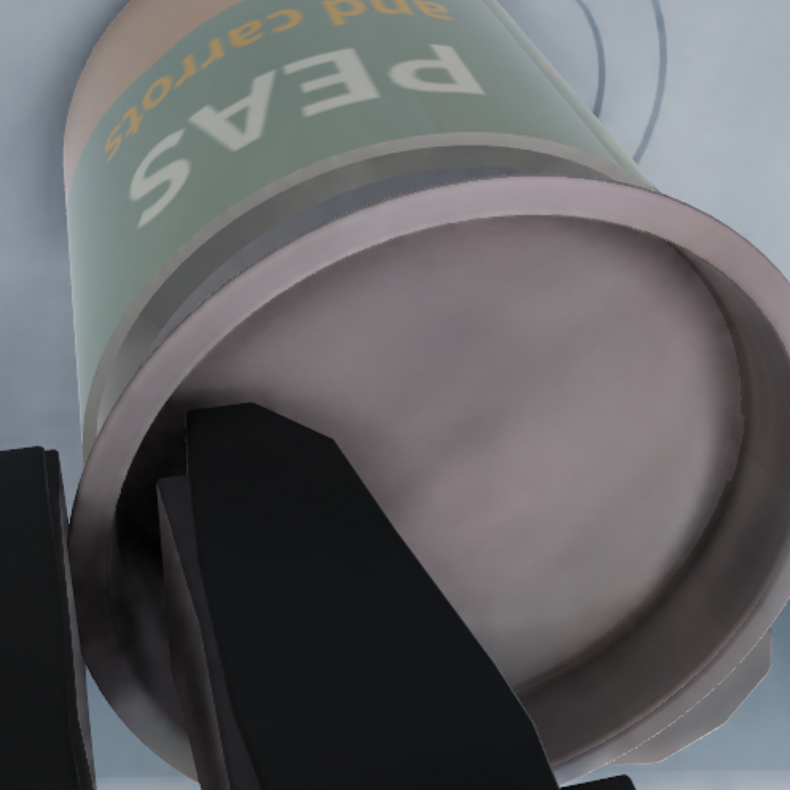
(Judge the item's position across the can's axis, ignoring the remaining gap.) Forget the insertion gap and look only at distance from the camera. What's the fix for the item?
Move it away from the camera.

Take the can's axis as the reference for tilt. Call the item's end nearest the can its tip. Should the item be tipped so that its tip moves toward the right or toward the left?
Its tip should move toward the right.

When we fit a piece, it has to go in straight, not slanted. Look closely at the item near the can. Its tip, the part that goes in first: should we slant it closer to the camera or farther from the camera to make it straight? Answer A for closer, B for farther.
A
